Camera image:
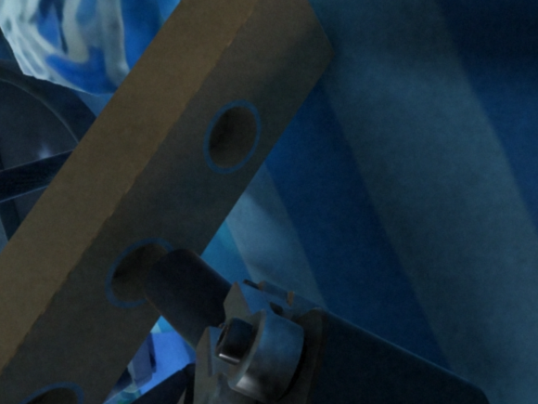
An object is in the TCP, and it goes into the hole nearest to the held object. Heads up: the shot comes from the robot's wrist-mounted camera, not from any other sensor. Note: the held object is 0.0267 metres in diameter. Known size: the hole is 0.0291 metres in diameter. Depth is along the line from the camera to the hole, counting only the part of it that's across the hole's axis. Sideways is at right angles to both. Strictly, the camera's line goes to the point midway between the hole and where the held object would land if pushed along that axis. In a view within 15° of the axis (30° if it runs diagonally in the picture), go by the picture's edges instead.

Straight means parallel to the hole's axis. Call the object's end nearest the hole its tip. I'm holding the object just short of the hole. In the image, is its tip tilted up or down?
Up

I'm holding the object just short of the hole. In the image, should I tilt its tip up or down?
Down

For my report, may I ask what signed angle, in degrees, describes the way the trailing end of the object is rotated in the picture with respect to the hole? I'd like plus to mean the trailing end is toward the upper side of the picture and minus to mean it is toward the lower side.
-2°

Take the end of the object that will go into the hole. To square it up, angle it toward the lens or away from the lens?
Toward the lens

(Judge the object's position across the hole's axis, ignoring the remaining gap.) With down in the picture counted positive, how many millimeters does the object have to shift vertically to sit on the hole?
7 mm

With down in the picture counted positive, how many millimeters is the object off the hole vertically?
-7 mm
